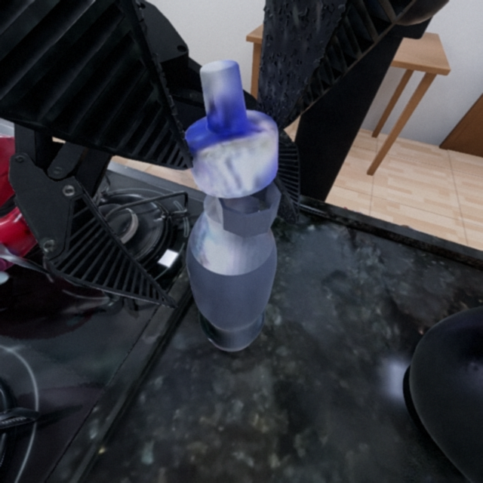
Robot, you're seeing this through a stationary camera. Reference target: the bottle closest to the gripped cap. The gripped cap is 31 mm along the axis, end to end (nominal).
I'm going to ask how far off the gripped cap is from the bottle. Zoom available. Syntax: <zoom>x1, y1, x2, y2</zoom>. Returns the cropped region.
<zoom>100, 0, 360, 260</zoom>
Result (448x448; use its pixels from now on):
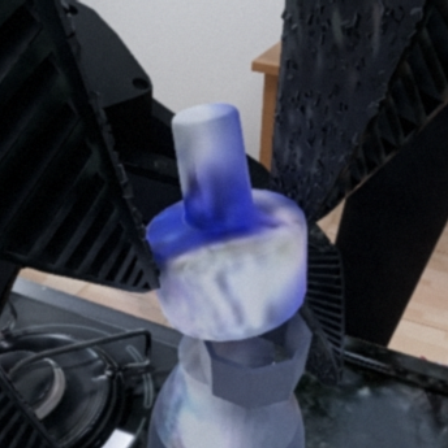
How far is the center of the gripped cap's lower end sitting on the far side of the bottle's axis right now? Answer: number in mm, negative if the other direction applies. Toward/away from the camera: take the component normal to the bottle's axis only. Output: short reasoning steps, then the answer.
Leading end at x=233, y=295, bottle at x=255, y=331
Gap along the axis ≈ 6.4 mm
Pushed straight on, it lands at x=232, y=319
Its miss has a component of 10.9 px to the far side
Scale that way ≈ 3.15 px/mm
Offset = 10.9 / 3.15 = 3.5 mm
=> 3.5
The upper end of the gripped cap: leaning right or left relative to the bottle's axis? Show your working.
Leading end at x=233, y=295
30 mm back along its center line: x=205, y=120
If it were straight, that would be at x=235, y=124
The difference has a component of 30.9 px left
At about 6.86 px/mm, that's 30.9 / 6.86 = 4.5 mm
Its upper end leans asin(4.5 / 30) = 9° that way, so its leading end points right
=> Left
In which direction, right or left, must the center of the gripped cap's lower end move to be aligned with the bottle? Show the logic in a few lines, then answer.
Leading end at x=233, y=295, bottle at x=255, y=331
Gap along the axis ≈ 6.4 mm
Pushed straight on, it lands at x=232, y=319
Its miss has a component of 22.8 px left
Scale that way ≈ 4.58 px/mm
Offset = 22.8 / 4.58 = 5.0 mm
=> Right
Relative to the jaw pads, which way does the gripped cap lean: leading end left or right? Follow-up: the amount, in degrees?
0 degrees
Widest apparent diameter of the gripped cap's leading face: 145 px
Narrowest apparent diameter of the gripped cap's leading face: 84 px
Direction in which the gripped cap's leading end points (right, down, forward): [0.11, 0.62, 0.77]
